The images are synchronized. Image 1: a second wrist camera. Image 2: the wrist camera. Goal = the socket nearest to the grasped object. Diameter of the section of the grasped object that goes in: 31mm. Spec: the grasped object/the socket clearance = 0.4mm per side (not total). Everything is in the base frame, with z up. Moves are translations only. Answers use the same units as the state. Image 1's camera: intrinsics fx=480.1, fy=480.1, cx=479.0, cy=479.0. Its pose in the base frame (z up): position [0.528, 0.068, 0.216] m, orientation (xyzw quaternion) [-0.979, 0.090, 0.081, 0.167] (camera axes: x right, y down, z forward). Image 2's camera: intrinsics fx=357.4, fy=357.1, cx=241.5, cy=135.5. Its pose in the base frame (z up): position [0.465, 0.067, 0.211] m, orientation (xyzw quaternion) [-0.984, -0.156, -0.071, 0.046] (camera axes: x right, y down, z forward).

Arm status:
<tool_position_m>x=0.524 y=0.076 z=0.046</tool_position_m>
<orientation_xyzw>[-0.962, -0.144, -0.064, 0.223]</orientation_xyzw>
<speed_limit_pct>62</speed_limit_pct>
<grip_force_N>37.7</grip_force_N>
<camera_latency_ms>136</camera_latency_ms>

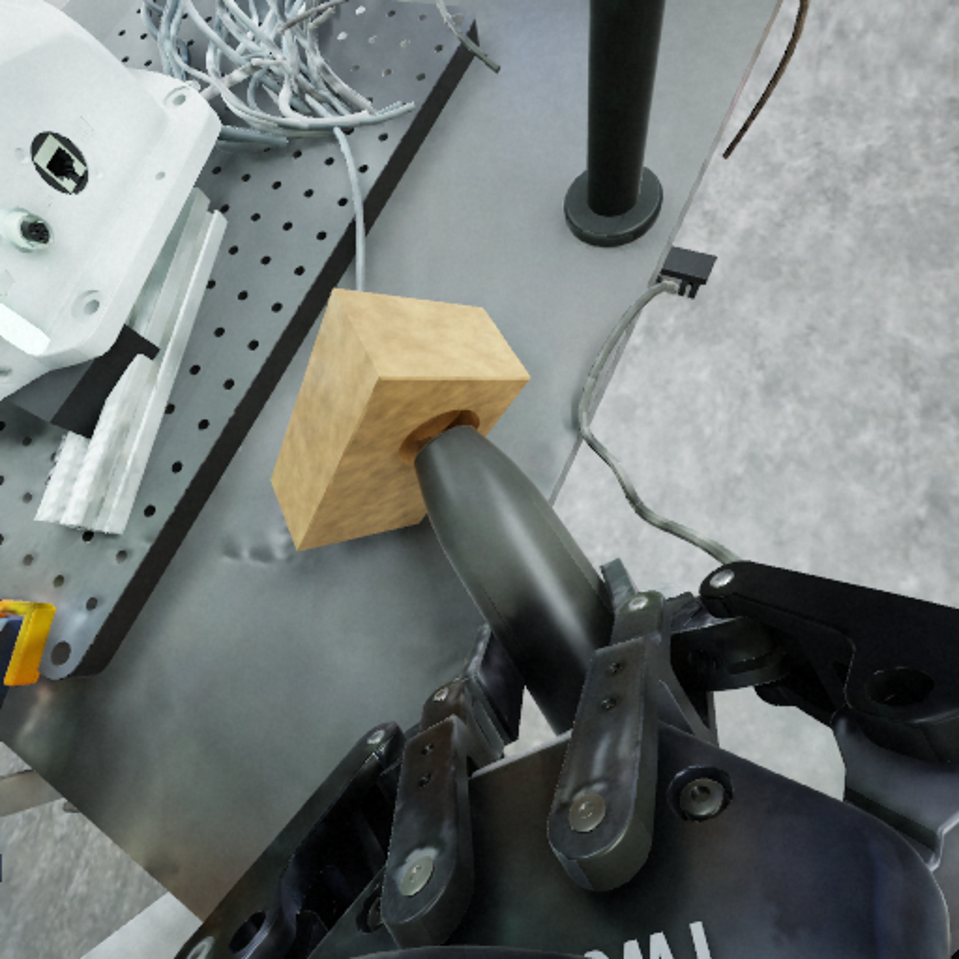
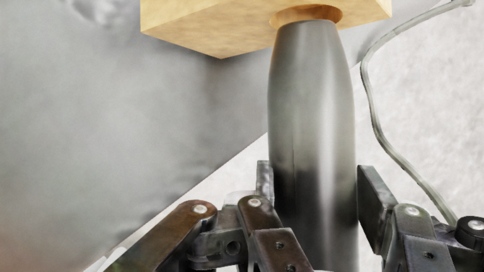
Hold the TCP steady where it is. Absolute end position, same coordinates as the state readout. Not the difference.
x=0.524 y=0.076 z=0.046
